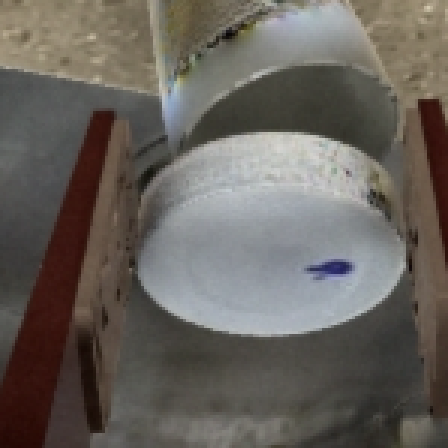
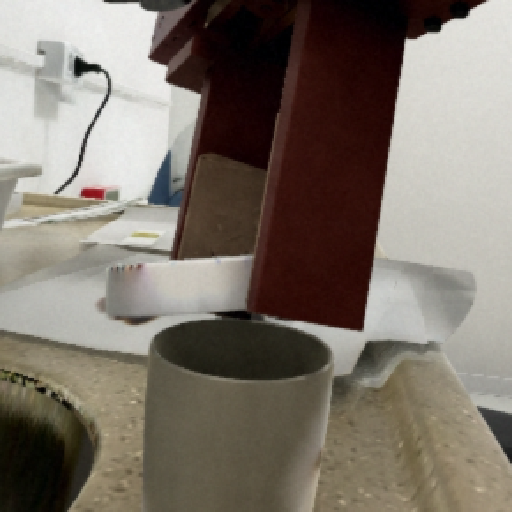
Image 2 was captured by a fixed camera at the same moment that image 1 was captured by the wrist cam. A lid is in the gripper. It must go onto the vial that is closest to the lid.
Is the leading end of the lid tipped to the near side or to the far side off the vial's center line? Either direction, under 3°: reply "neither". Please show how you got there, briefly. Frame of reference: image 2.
Leading end at [210, 305]
10 mm back along its center line: [208, 258]
If it were straight, that would be at [214, 259]
The difference has a component of 1.9 px to the far side
At about 0.93 px/mm, that's 1.9 / 0.93 = 2.0 mm
Its rear end leans asin(2.0 / 10) = 12° that way, so its leading end points to the near side
Answer: Near side

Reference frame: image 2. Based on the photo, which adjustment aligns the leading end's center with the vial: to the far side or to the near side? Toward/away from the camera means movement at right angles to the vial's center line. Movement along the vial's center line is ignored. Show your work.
Image 2: leading end at [210, 305], vial at [243, 345]
Image 1: leading end at [271, 212], vial at [291, 146]
Let g be the gap along the axis, d the offset away from image 2's camera, and s the offset to the right in image 2
s ≈ -7.9 mm
In image 2 it looks 7.5 mm out along the axis: 0.95 g + 0.32 d + 0.01 s = 7.5
In image 1 it looks -6.5 mm across the axis (right is positive): -0.83 d + 0.56 s = -6.5
Solving: g = 7.1 mm, d = 2.5 mm
Answer: Near side

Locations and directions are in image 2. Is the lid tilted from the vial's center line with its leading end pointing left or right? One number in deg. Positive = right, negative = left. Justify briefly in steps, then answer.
Leading end at [210, 305]
10 mm back along its center line: [208, 258]
If it were straight, that would be at [214, 259]
The difference has a component of 6.7 px left
At about 4.67 px/mm, that's 6.7 / 4.67 = 1.4 mm
Its rear end leans asin(1.4 / 10) = 8° that way, so its leading end points right
Answer: 8
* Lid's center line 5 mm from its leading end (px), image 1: [271, 240]
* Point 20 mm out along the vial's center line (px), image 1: [325, 246]
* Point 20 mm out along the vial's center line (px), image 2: [252, 251]
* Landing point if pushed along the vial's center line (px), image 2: [206, 338]
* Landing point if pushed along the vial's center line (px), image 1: [261, 178]

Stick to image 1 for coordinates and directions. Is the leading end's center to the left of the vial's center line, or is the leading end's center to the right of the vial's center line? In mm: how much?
6.4 mm left

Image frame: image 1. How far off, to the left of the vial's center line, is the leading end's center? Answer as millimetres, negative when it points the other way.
6.4
